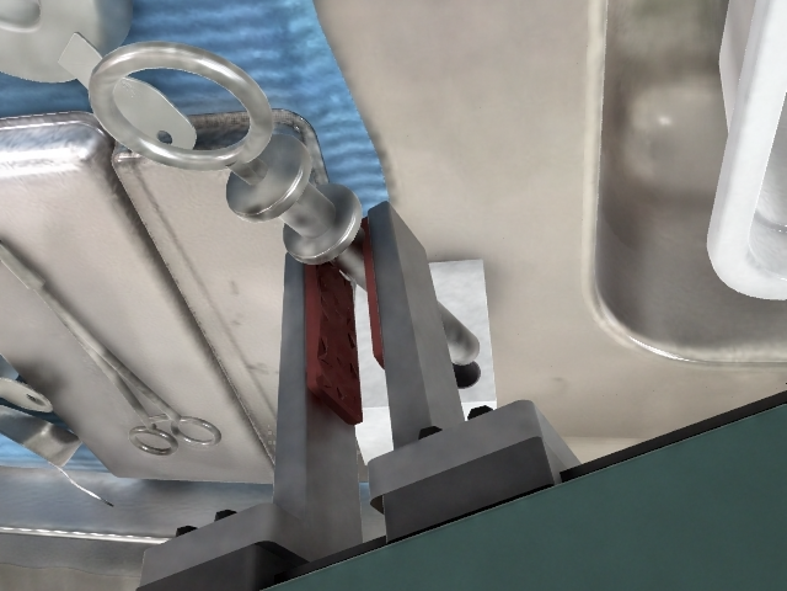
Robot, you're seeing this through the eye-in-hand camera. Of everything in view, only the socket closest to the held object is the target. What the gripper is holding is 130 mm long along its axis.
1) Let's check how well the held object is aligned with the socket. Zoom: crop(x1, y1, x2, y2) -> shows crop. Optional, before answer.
crop(420, 320, 560, 460)
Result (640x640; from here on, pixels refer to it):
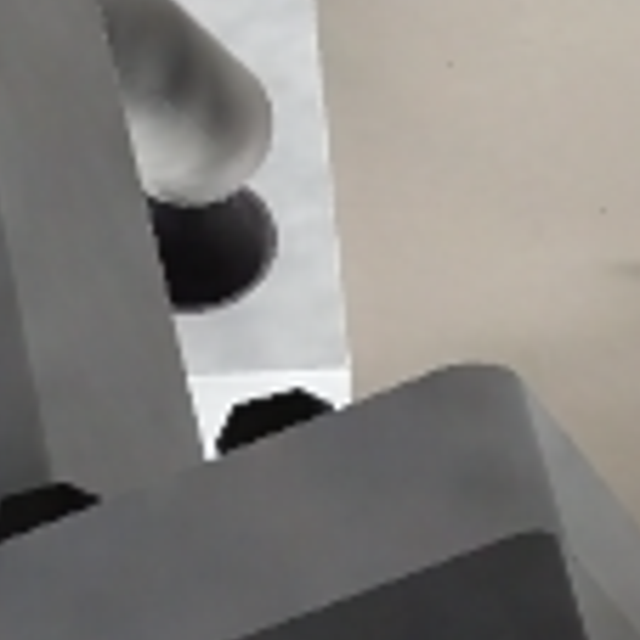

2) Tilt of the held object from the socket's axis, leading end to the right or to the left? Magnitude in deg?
21.9° right

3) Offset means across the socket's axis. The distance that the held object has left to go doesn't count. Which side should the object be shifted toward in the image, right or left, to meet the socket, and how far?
Left, 2.1 mm

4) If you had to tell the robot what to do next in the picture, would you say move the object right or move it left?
I'd say move it left.

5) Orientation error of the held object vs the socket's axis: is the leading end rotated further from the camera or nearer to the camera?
Further

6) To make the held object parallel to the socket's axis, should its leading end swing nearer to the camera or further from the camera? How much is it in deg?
13.6° nearer

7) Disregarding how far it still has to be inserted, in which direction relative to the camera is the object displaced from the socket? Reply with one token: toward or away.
toward
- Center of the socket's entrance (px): (184, 240)
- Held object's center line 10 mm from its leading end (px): (143, 84)
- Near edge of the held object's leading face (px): (221, 210)
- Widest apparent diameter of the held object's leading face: 156 px
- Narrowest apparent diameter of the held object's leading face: 133 px
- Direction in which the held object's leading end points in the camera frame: [0.48, 0.40, 0.78]
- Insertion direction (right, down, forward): [0.12, 0.66, 0.74]
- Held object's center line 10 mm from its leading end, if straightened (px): (201, 42)
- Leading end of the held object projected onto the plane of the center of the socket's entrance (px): (220, 303)
